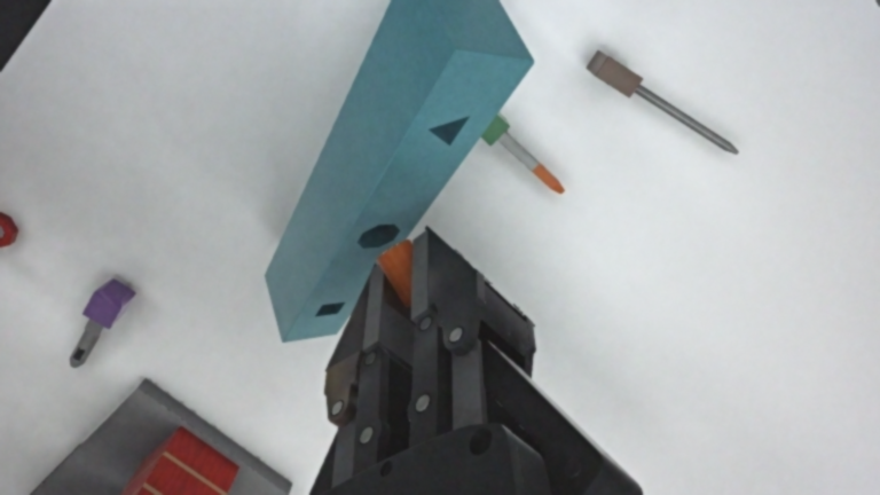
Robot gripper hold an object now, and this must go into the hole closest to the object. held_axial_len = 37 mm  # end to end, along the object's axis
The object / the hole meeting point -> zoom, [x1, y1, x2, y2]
[320, 170, 470, 320]
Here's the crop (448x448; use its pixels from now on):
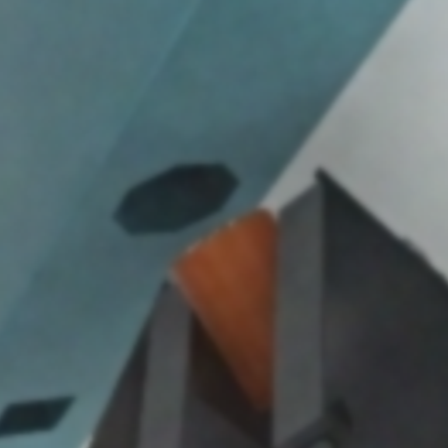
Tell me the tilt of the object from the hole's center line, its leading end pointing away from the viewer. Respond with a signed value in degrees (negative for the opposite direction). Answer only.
-19
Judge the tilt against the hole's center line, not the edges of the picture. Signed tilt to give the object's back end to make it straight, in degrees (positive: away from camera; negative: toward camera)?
-19°
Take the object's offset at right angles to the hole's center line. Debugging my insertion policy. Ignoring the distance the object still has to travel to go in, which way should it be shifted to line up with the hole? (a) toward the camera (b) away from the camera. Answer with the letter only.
b
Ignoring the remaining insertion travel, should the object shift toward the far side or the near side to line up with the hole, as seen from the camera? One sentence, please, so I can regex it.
It should shift toward the far side.
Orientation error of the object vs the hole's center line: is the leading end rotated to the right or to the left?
left
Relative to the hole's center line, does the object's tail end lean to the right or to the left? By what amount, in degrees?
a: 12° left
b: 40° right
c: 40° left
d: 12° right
d
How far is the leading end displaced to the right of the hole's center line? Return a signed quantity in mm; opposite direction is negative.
3
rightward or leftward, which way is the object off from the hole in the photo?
rightward
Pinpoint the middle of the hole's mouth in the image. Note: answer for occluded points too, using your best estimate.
[176, 199]
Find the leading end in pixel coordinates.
[219, 237]
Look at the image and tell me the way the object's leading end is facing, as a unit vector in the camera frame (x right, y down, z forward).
[-0.54, -0.84, 0.08]
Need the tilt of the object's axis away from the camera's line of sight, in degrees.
83°
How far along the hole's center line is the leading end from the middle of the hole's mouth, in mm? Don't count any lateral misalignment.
11 mm
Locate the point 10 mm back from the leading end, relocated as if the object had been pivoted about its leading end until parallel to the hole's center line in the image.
[249, 318]
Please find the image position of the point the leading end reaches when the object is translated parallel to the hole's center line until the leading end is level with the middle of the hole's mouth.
[187, 151]
